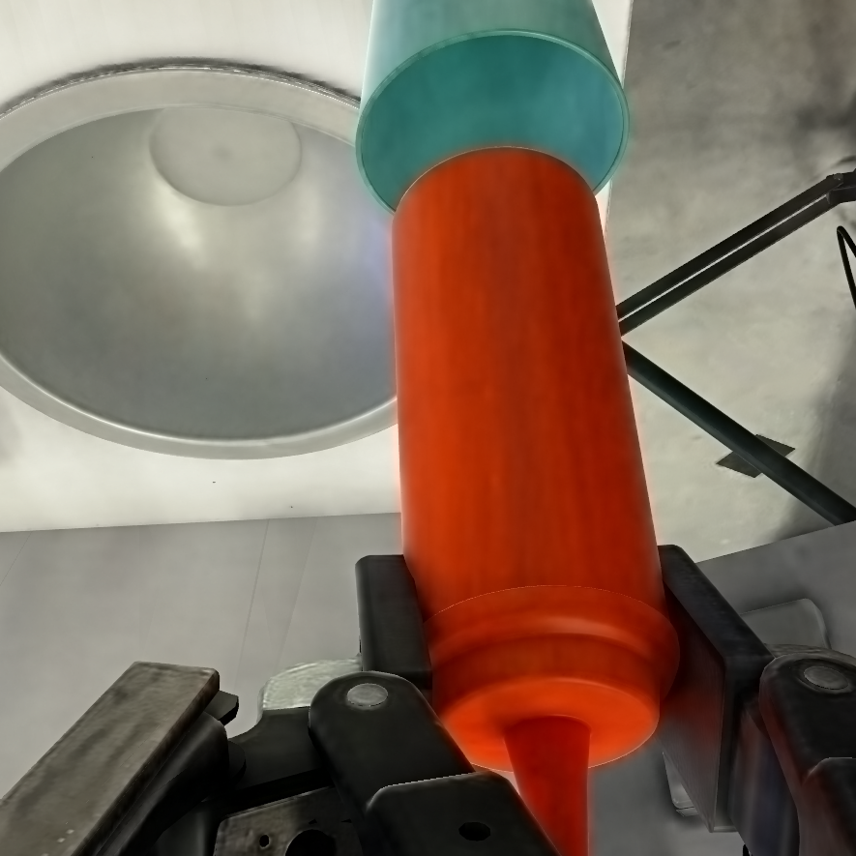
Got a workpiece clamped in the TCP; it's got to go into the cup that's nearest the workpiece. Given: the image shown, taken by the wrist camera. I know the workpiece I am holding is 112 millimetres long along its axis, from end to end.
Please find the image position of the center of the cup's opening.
(491,145)
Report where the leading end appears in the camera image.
(493,227)
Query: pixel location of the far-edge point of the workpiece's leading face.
(500,300)
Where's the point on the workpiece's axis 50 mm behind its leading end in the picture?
(517,458)
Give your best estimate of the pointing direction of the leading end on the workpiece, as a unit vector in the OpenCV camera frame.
[0.02, -0.79, 0.61]
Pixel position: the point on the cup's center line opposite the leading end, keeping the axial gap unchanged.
(498,226)
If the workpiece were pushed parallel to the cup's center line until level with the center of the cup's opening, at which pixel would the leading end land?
(486,146)
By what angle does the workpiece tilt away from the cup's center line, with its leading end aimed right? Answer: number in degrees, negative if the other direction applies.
0
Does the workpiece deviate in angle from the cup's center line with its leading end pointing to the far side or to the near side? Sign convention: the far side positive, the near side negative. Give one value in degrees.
4
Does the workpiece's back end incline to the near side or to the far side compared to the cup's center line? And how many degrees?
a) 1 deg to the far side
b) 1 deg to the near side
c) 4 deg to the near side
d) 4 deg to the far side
c
